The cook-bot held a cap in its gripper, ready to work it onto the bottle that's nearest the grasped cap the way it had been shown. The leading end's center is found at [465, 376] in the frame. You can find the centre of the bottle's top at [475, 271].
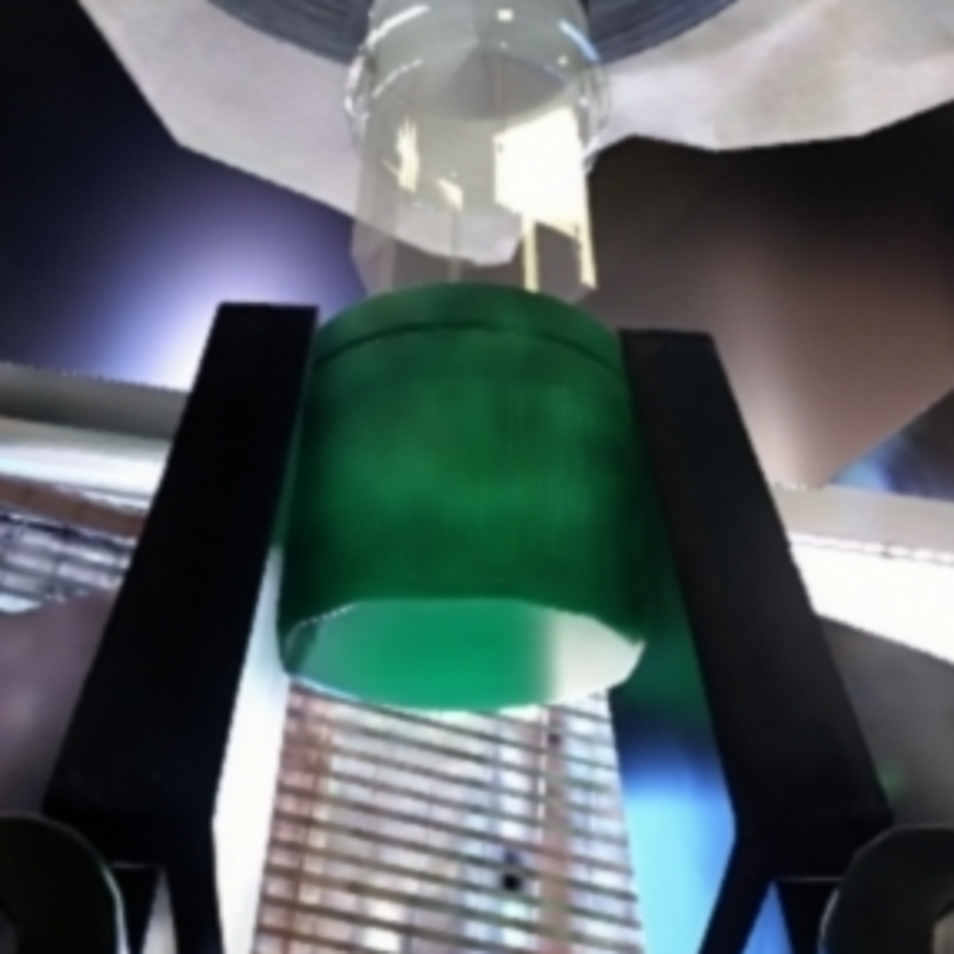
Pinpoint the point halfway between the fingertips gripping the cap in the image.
[459, 407]
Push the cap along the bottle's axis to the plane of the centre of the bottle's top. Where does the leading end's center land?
[467, 276]
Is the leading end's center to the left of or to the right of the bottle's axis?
left
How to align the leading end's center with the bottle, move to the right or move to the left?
right
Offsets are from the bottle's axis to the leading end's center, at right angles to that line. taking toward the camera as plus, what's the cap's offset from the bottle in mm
-0.7 mm
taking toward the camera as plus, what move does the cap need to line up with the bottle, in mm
+0.7 mm
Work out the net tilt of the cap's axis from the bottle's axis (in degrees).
1 degree
